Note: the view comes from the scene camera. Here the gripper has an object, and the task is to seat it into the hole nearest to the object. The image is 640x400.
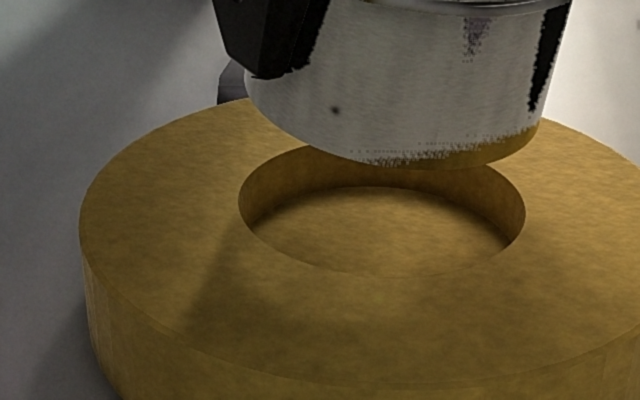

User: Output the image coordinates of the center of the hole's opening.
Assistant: (381, 199)
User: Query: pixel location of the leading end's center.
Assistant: (392, 89)
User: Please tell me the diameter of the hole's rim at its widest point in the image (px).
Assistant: 286 px
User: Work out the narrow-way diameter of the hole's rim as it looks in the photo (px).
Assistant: 138 px
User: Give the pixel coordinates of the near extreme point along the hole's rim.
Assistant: (376, 276)
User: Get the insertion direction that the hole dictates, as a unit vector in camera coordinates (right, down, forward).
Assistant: [-0.02, 0.88, 0.48]
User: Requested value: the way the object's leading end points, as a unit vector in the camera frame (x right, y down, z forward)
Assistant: [-0.12, 0.82, 0.56]
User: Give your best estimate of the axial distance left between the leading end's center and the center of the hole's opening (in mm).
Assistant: 27.6 mm
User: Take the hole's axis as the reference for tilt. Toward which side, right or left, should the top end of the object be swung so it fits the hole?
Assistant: left
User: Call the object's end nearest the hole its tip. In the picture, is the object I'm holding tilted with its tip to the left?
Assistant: Yes
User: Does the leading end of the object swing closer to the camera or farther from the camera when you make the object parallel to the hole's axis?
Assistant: closer
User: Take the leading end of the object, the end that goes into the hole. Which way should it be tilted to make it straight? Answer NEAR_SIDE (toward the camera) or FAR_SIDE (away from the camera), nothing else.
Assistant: NEAR_SIDE
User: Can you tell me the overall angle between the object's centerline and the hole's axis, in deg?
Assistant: 7.8°
